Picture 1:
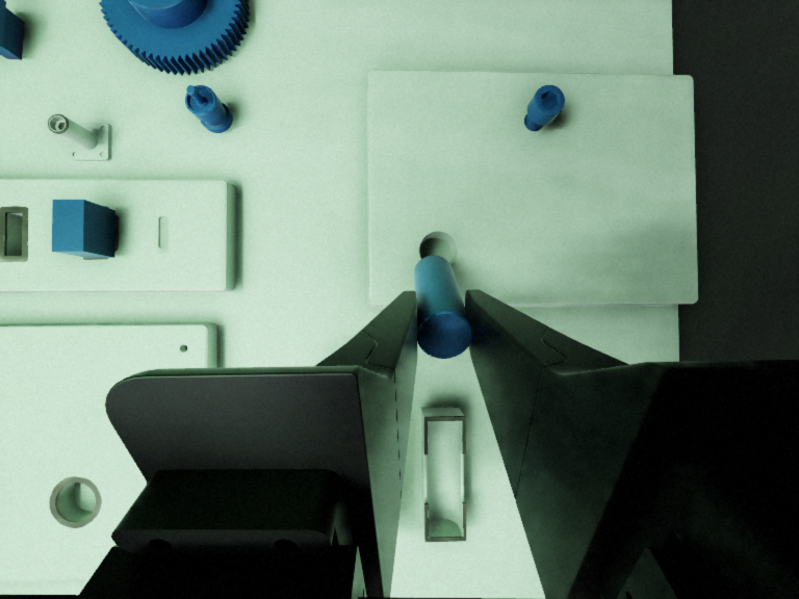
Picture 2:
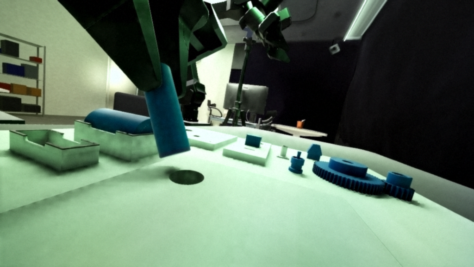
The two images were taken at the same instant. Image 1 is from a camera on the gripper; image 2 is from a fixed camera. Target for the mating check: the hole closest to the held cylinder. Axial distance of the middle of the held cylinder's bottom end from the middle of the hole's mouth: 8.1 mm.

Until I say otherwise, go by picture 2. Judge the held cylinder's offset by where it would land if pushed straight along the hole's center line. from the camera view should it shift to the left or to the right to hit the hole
to the right

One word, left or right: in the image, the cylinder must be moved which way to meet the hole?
right

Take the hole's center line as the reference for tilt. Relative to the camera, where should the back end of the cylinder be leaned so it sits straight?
Toward the camera

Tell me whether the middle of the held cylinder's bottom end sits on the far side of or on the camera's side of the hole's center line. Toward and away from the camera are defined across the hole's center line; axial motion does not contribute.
Far side

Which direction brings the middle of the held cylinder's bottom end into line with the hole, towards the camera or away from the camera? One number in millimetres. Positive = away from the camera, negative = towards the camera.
-9.2

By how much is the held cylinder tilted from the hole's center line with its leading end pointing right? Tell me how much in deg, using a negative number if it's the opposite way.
20

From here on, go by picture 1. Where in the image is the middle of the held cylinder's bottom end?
(433, 273)

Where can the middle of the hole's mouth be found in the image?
(438, 250)

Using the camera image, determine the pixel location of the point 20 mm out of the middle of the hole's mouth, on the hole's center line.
(446, 241)

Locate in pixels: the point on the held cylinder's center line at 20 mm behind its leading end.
(436, 293)

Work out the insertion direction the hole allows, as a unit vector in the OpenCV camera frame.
[-0.03, 0.02, 1.00]

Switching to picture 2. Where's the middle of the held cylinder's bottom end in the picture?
(175, 154)

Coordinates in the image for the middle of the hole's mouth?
(187, 176)

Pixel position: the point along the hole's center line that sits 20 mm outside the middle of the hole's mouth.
(192, 137)

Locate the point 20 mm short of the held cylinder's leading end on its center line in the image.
(167, 119)

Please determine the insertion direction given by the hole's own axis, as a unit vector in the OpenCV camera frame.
[-0.17, 0.98, 0.12]

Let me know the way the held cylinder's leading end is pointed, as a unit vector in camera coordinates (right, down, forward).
[0.26, 0.96, -0.07]

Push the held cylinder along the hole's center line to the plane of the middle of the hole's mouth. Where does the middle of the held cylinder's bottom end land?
(174, 168)

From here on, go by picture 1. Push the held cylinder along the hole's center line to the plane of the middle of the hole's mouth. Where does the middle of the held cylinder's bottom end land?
(430, 274)

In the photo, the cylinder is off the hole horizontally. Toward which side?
The left side

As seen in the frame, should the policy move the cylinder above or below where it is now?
Above

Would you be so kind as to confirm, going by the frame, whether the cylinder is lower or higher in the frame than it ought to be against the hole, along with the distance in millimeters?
Lower, 11.0 mm
